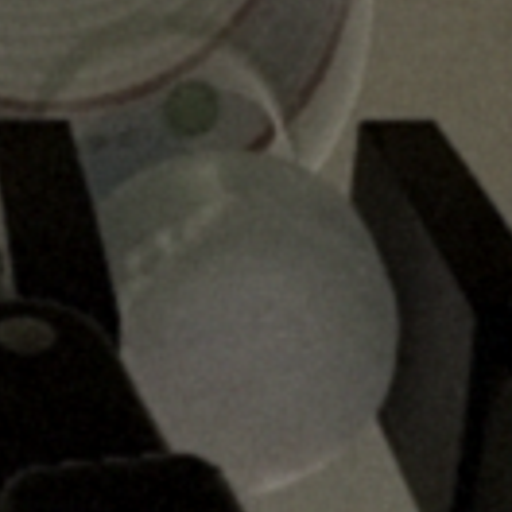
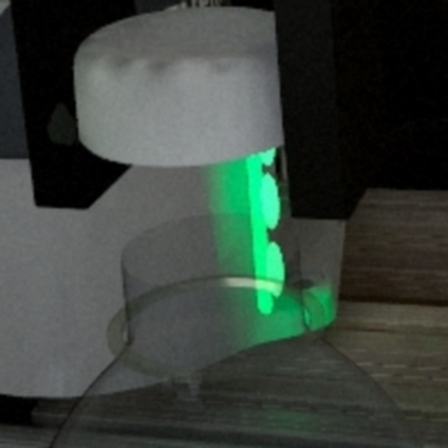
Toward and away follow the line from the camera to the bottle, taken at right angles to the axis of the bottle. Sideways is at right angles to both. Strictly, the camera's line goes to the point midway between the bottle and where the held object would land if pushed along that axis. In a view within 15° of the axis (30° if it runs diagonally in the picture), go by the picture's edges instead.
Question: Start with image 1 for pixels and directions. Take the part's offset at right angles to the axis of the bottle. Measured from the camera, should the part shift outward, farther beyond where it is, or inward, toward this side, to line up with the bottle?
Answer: Inward
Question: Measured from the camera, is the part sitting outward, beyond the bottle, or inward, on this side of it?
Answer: Outward
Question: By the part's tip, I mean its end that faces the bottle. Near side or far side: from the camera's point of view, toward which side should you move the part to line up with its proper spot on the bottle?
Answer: Near side
